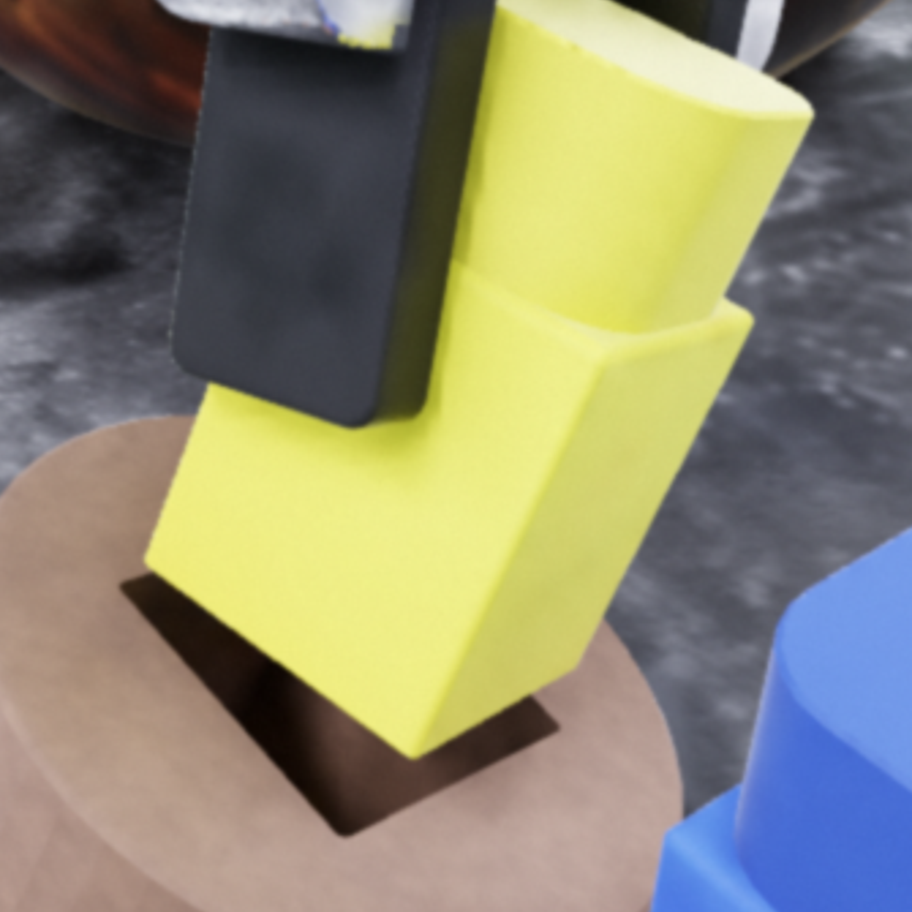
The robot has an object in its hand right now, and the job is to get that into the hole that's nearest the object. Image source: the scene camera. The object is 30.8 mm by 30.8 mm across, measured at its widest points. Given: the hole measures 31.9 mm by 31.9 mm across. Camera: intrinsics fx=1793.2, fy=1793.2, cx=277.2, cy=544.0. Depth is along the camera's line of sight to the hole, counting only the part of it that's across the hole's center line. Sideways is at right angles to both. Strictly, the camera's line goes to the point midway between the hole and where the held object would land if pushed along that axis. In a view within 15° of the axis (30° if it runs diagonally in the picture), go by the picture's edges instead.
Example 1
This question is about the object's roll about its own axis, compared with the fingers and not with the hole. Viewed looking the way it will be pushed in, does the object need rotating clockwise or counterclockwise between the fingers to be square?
clockwise

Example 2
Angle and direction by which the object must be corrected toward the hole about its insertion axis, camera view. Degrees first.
6° clockwise

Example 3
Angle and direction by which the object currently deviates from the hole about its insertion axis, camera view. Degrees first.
6° counterclockwise

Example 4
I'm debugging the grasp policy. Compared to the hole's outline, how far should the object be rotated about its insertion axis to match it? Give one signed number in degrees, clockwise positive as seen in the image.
6°

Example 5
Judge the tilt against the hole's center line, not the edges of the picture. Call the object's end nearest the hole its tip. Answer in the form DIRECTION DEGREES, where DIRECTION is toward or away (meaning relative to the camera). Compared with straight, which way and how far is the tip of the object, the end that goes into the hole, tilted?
toward 9

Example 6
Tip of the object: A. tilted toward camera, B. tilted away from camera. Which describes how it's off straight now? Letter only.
A

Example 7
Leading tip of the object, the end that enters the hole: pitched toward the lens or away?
Toward the lens

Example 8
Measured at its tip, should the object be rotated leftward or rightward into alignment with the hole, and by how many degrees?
Leftward, 5°

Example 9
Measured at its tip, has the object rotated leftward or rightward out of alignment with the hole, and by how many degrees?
Rightward, 5°
